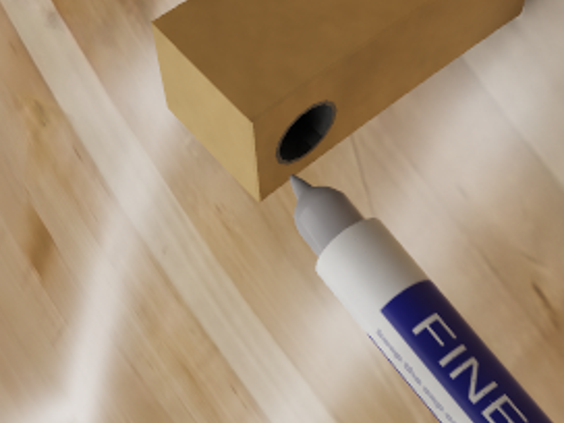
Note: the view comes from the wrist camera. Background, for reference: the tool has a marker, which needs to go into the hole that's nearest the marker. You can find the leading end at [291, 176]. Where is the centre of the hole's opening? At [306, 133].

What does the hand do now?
Swing the marker's back end 6° toward the top of the picture and 4° further from the camera, pivoting on its leading end. Move the marker 6 mm toward the top of the picture. Then push it straight in.
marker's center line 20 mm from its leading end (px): [370, 273]
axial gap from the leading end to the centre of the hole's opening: 3 mm
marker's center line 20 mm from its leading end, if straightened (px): [383, 265]
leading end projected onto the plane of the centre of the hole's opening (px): [278, 163]
